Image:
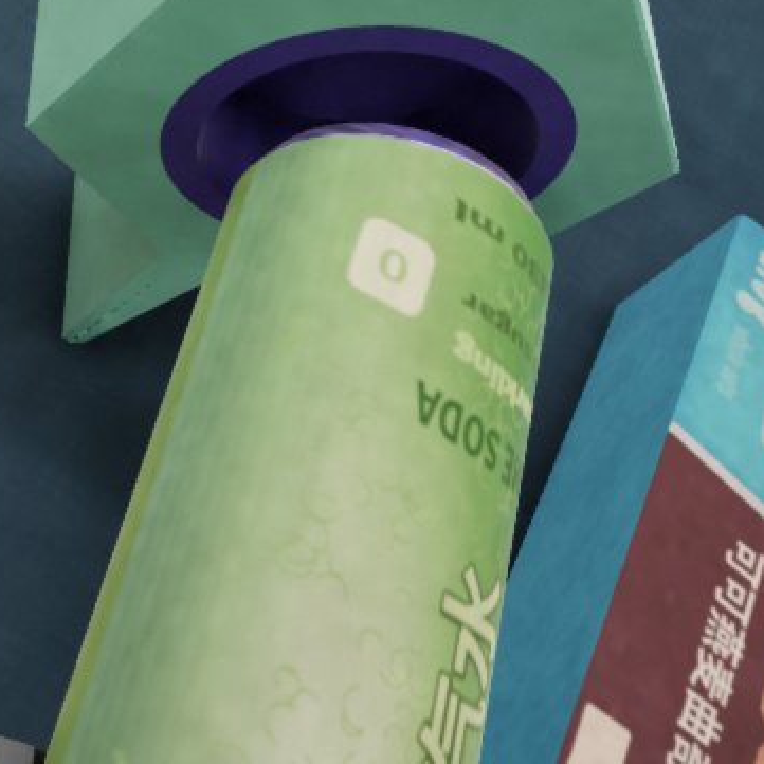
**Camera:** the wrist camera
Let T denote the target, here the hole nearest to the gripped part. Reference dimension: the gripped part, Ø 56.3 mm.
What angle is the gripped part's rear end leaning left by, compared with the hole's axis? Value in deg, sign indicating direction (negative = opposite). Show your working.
Leading end at x=396, y=210
50 mm back along its center line: x=333, y=474
If it were straight, that would be at x=414, y=490
The difference has a component of 79.0 px left
At about 6.47 px/mm, that's 79.0 / 6.47 = 12.2 mm
Its rear end leans asin(12.2 / 50) = 14° that way, so its leading end points right
So: 14

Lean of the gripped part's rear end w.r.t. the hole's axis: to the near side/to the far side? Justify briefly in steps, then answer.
If it were straight, the gripped part would be seen about 61° from end-on
It's seen about 56° from end-on
Its rear end leans 61 - 56 = 5° to the near side, so its leading end points to the far side
So: Near side

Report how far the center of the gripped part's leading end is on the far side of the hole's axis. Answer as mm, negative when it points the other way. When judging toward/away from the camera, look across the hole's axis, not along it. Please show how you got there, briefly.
Leading end at x=396, y=210, hole at x=368, y=153
Gap along the axis ≈ 10.0 mm
Pushed straight in, it lands at x=393, y=161
Its miss has a component of 10.1 px to the far side
Scale that way ≈ 2.95 px/mm
Offset = 10.1 / 2.95 = 3.4 mm
So: 3.4
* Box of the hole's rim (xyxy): [197, 51, 539, 233]
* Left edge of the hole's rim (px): x=199, y=163
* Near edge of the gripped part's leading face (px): x=396, y=120
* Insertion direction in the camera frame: [-0.03, -0.88, 0.48]
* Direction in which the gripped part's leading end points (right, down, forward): [0.22, -0.81, 0.54]
